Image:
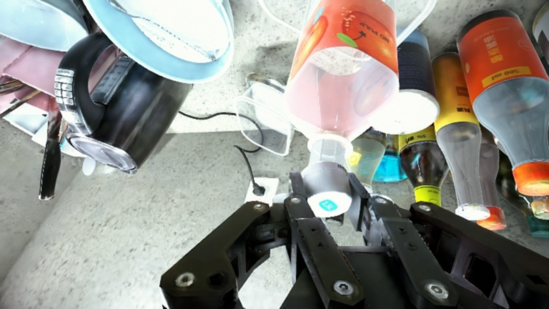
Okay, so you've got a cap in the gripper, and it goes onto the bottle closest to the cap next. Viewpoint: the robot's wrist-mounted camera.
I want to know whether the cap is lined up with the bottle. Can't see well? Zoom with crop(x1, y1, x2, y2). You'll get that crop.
crop(260, 130, 370, 240)
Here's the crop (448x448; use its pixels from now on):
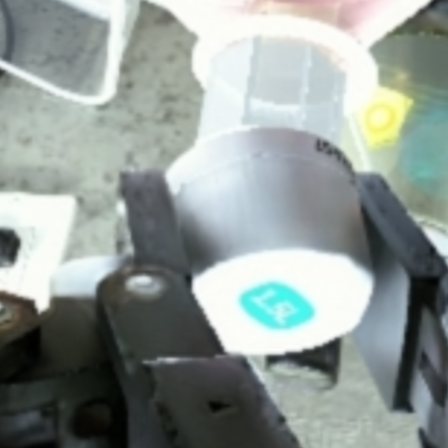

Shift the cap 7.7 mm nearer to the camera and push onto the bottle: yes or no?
No. That move goes the wrong way. Tilt the cap's tail end 14° to the left and 12° further from the camera, pivoting on its leading end. Move the cap 7.7 mm further from the camera. Then slide it straight on.

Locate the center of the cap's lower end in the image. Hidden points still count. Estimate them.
[256, 189]

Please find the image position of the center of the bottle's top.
[263, 163]

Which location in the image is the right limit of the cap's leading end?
[354, 185]

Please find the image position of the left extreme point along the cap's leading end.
[159, 193]

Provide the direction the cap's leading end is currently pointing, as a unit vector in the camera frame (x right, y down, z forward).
[0.00, -0.72, 0.69]

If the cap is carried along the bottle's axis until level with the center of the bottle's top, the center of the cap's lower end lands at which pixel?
[262, 141]
